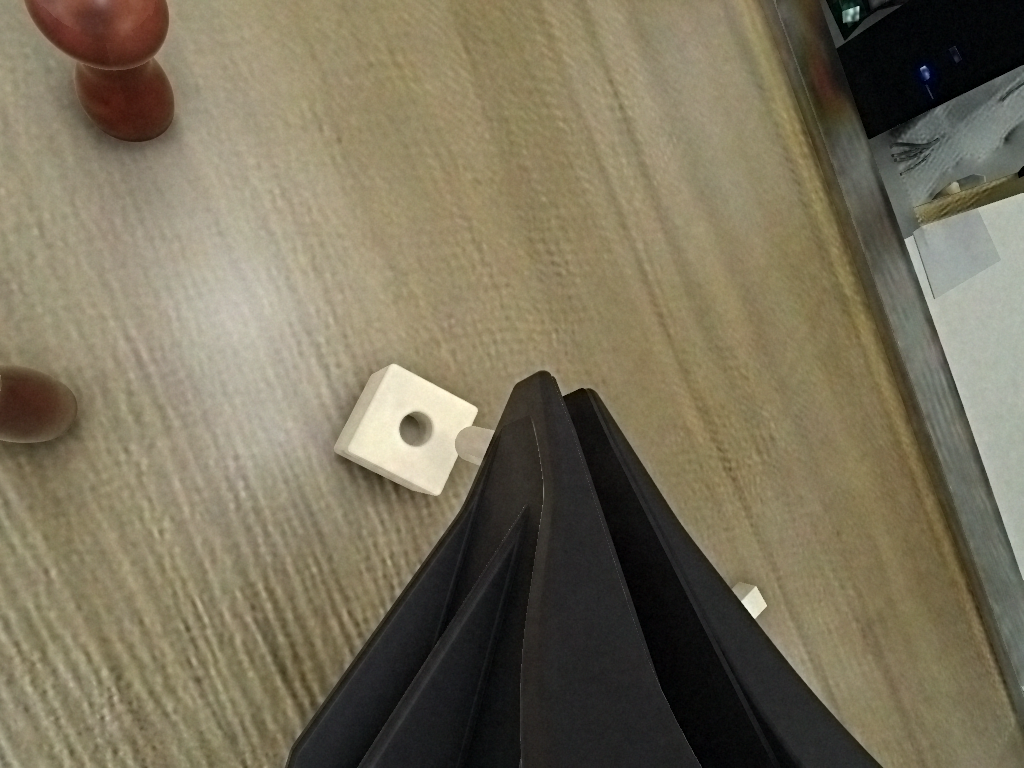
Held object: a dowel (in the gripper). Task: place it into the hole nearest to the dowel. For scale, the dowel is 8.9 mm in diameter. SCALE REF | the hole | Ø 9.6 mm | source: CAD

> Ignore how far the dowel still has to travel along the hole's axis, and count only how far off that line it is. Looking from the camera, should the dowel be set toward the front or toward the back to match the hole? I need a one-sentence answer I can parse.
It should be set toward the front.
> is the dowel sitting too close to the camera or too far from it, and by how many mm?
too far from the camera, 6.4 mm
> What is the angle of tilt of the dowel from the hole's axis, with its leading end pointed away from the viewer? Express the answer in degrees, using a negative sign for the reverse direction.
3
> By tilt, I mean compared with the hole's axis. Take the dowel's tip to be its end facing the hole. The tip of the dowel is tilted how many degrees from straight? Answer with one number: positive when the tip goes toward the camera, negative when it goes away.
-3°
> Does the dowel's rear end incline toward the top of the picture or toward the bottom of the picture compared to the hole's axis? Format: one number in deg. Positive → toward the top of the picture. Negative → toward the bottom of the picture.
-6
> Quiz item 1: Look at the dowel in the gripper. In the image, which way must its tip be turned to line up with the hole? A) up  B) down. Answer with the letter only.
B
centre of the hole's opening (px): (416, 429)
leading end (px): (471, 443)
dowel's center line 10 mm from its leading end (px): (484, 447)
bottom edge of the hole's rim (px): (417, 446)
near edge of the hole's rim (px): (399, 430)
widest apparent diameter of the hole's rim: 36 px
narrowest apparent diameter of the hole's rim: 34 px
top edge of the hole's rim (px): (416, 411)
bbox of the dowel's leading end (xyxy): [454, 425, 487, 460]
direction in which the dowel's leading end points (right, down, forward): [-0.36, -0.01, 0.93]
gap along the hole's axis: 27.5 mm
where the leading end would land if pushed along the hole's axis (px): (439, 444)
